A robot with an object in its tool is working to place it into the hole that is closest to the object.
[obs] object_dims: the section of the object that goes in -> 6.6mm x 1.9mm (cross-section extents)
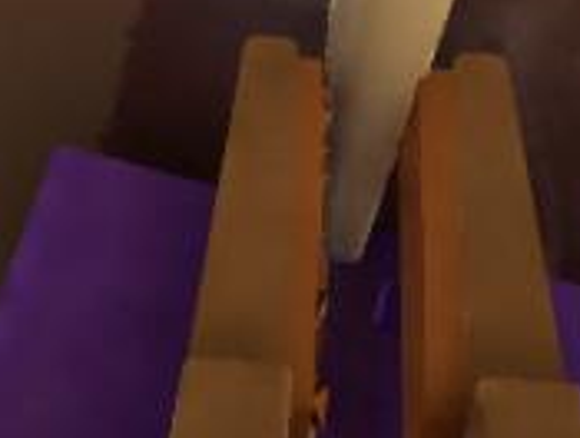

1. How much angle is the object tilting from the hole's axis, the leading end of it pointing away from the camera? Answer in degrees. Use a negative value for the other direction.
-18
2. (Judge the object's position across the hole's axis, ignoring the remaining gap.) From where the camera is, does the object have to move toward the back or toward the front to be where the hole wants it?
front
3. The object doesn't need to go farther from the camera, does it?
No, it doesn't.
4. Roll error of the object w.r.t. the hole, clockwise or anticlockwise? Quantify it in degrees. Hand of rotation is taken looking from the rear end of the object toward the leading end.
9 deg anticlockwise
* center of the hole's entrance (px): (431, 317)
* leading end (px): (333, 254)
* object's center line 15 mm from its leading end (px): (363, 122)
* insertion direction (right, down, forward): [-0.13, 0.58, 0.81]
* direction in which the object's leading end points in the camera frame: [-0.17, 0.80, 0.58]
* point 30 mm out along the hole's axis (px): (491, 141)
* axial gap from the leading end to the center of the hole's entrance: 3.1 mm
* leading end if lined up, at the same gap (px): (436, 301)
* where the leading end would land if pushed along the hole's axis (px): (329, 270)
